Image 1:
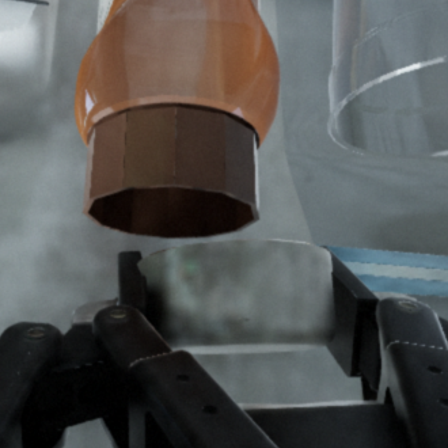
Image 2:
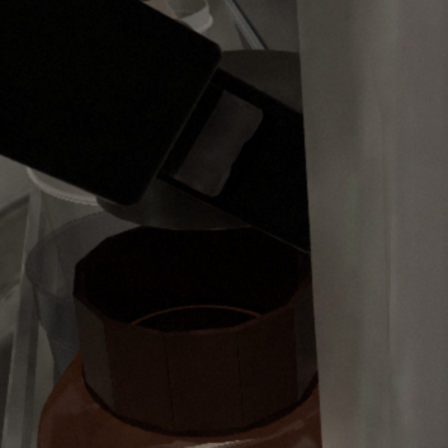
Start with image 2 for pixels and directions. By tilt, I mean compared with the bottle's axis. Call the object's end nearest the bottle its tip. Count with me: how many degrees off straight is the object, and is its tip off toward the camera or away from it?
4 degrees, toward the camera.
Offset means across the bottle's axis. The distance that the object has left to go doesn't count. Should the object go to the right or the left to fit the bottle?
It should go to the left.
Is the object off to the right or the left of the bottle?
It's off to the right.
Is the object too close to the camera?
No.
